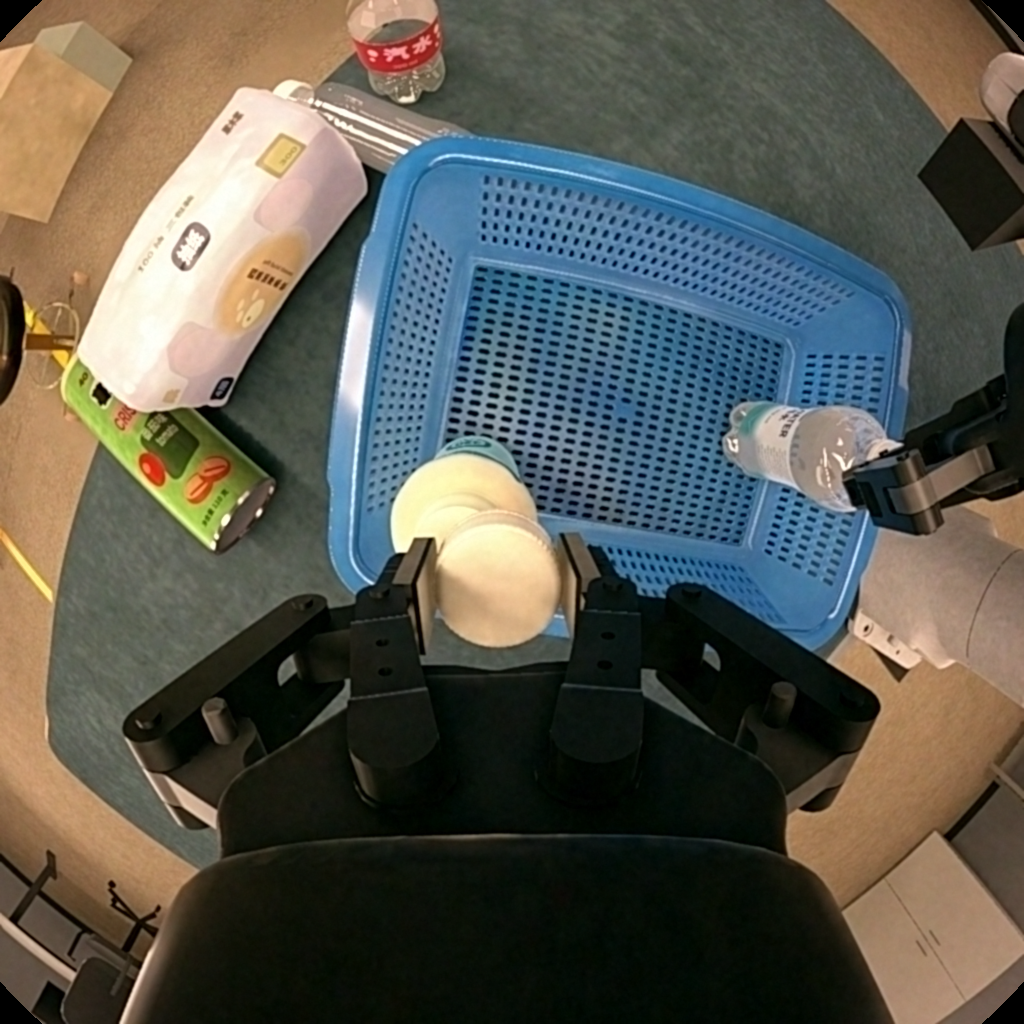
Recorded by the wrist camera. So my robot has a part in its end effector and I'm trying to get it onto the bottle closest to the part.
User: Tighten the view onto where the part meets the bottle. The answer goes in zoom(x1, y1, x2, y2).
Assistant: zoom(350, 390, 630, 670)
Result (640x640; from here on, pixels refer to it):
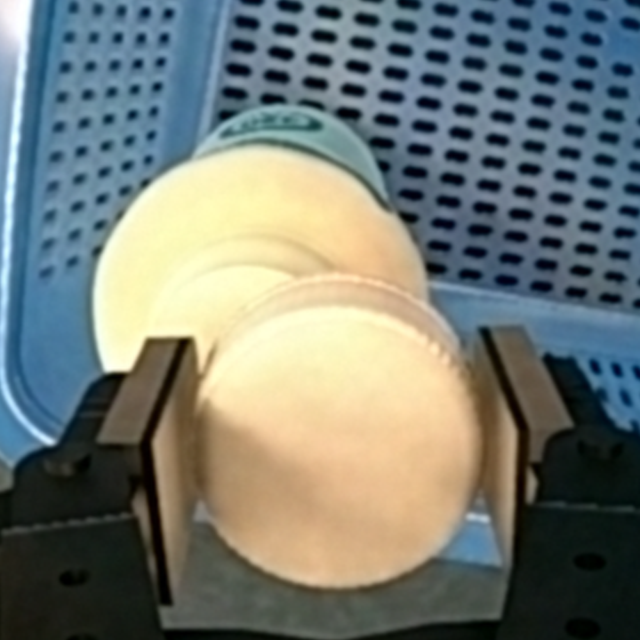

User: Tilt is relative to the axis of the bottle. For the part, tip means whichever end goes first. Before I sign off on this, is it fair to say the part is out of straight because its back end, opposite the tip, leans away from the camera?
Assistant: No

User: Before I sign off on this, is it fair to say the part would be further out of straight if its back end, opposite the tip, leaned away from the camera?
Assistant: No

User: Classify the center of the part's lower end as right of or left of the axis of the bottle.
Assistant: Right

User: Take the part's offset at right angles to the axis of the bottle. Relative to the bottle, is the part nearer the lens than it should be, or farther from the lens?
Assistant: Nearer

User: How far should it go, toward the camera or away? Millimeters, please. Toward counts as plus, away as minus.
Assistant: -2.8 mm
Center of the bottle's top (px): (249, 370)
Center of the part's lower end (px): (337, 406)
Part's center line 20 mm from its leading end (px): (337, 456)
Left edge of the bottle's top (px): (143, 360)
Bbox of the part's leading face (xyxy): [199, 270, 475, 531]
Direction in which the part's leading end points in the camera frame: [-0.03, -0.20, 0.98]
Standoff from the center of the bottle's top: 20.5 mm
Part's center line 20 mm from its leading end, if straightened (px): (339, 461)
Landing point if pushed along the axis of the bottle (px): (335, 361)
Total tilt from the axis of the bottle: 2.3 degrees
